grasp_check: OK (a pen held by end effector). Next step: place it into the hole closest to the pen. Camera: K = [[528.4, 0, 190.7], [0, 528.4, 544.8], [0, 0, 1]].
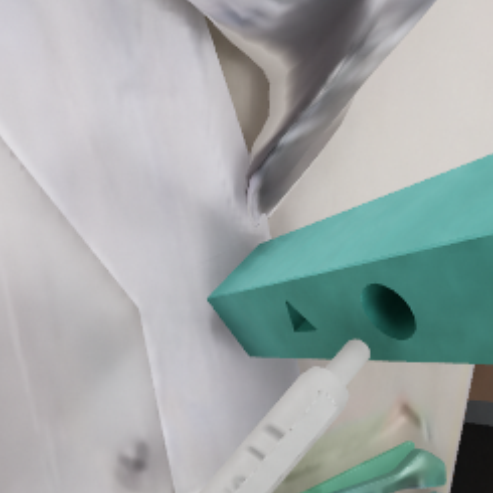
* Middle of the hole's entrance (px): (387, 312)
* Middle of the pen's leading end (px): (361, 347)
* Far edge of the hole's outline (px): (374, 326)
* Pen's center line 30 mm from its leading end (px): (255, 468)
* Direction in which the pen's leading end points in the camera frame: [0.65, -0.76, 0.01]
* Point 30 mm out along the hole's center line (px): (265, 438)
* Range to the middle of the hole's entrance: 10.4 cm
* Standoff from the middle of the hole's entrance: 3.4 mm
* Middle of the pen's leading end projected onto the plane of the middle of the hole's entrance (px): (373, 334)
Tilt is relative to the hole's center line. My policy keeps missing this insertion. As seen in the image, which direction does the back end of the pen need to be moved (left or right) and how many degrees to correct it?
Left, 3 degrees
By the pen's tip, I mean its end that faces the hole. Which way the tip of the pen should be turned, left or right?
It should be turned to the right.
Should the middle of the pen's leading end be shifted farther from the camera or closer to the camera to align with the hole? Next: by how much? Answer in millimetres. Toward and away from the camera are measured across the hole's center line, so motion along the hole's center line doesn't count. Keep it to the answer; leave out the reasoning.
Closer, 8.0 mm
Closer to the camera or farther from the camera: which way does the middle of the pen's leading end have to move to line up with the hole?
Closer
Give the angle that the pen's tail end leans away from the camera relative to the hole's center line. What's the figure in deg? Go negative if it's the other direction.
-1
